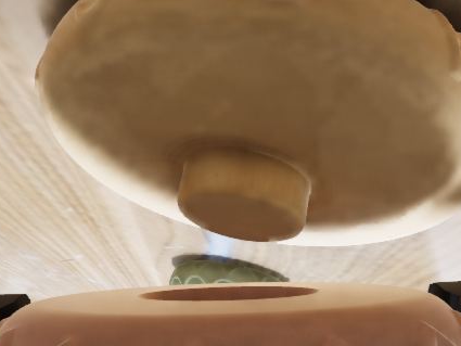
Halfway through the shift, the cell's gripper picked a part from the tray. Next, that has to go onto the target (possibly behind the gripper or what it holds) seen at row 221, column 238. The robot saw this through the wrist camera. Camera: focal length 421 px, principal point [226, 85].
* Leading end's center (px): [228, 292]
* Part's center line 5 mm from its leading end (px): [229, 323]
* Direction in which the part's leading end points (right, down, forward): [-0.03, -0.92, 0.38]
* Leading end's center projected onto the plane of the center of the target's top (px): [240, 221]
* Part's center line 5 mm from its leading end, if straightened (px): [223, 323]
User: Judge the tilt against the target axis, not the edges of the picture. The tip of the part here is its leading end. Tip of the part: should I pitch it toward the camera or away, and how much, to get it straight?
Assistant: Away, 14.7°
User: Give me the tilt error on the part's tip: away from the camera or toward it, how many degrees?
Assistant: Toward the camera, 14.7°
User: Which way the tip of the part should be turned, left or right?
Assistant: It should be turned to the right.
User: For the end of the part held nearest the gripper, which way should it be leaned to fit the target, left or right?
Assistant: left
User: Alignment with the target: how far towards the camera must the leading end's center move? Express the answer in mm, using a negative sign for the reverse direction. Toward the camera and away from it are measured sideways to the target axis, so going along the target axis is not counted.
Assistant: 0.2
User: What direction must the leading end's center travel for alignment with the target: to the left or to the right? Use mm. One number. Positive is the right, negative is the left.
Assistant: -0.5
